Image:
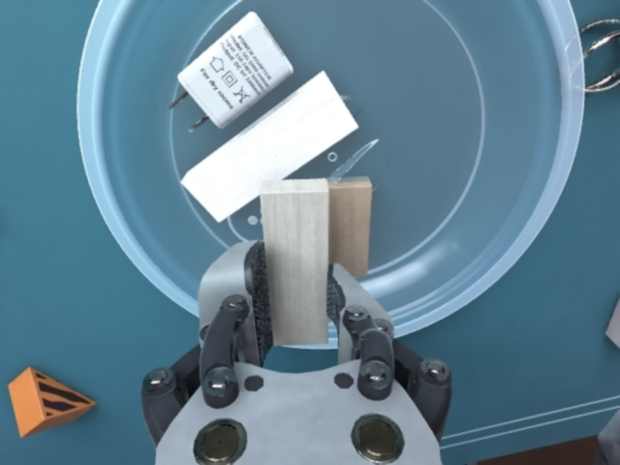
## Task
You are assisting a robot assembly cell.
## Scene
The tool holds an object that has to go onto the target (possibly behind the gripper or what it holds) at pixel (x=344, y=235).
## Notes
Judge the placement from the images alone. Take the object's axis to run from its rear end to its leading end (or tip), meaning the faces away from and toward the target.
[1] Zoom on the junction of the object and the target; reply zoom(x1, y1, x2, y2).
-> zoom(180, 110, 470, 400)
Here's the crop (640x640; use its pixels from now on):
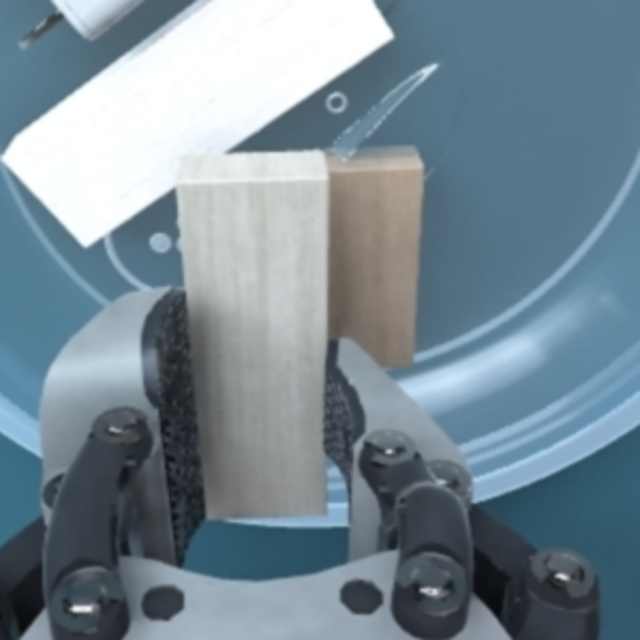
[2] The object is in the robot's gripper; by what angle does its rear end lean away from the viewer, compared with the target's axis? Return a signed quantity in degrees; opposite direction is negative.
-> -1
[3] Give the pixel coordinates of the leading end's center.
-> [259, 332]
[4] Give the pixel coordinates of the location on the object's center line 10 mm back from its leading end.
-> [260, 357]
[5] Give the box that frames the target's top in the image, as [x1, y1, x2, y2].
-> [302, 165, 426, 374]
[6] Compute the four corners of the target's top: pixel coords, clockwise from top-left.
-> [302, 170], [426, 165], [414, 369], [307, 374]
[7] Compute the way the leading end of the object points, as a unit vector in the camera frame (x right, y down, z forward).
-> [-0.03, -0.49, 0.87]
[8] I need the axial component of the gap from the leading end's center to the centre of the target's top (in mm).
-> 21
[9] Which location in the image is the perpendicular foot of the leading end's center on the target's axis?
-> [373, 322]
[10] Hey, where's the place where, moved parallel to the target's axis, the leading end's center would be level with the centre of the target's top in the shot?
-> [259, 286]
